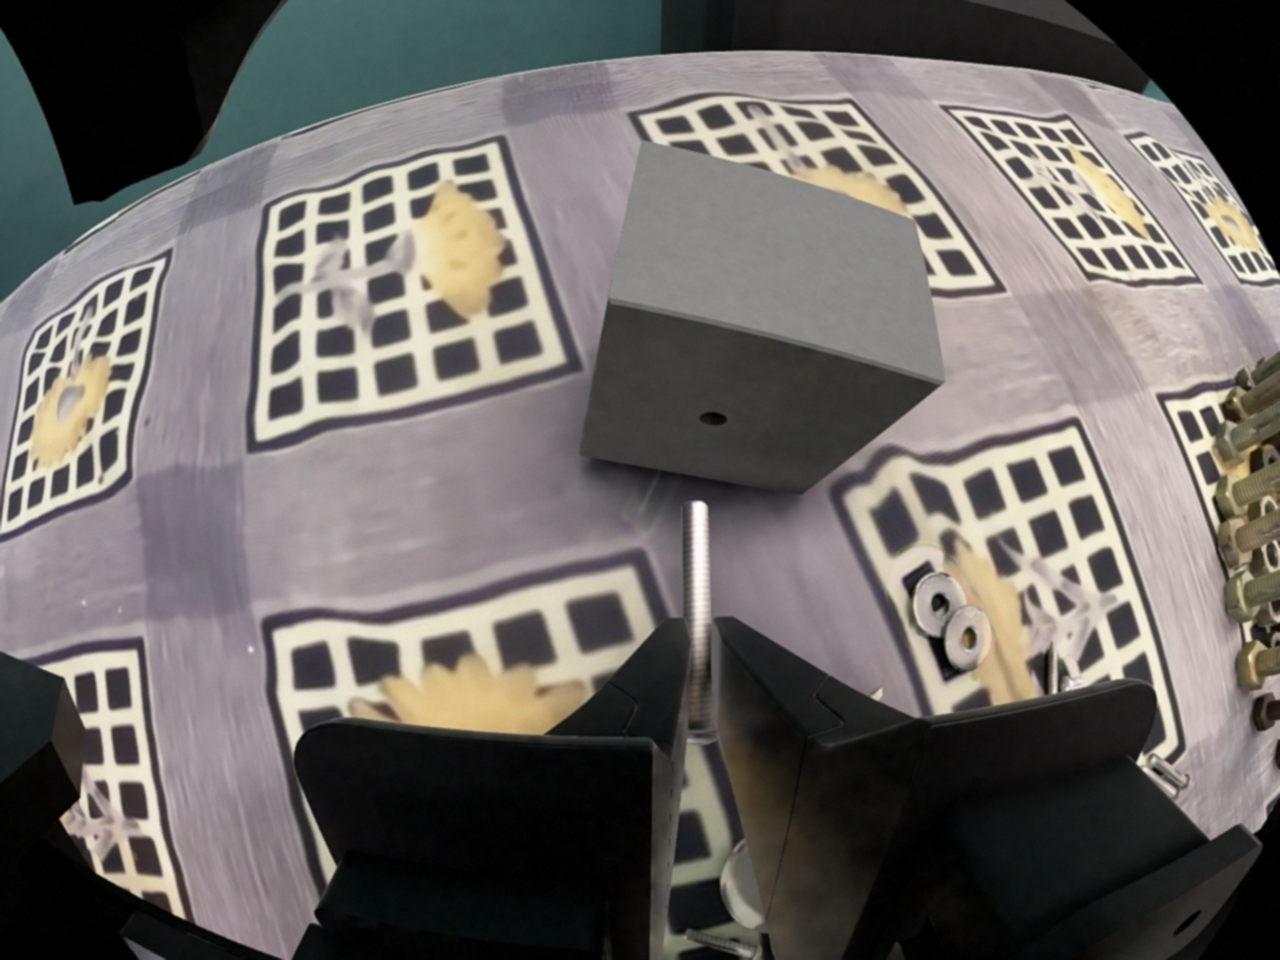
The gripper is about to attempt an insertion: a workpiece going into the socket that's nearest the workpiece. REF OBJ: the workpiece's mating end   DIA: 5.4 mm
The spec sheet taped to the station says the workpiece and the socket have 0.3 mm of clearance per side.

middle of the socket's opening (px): (713, 418)
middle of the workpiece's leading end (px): (694, 503)
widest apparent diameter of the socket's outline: 29 px
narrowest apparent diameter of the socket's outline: 13 px
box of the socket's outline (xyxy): [698, 412, 727, 425]
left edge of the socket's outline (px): (698, 417)
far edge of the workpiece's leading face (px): (694, 506)
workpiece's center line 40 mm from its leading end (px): (698, 700)
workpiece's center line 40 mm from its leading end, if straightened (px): (673, 699)
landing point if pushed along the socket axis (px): (701, 423)
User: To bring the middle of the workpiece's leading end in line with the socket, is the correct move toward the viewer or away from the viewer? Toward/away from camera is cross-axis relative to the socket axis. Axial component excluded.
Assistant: toward
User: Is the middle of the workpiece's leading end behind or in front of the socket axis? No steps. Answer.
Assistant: behind
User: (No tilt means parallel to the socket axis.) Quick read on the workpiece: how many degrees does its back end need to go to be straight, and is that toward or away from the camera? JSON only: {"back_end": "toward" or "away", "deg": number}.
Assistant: {"back_end": "toward", "deg": 4}
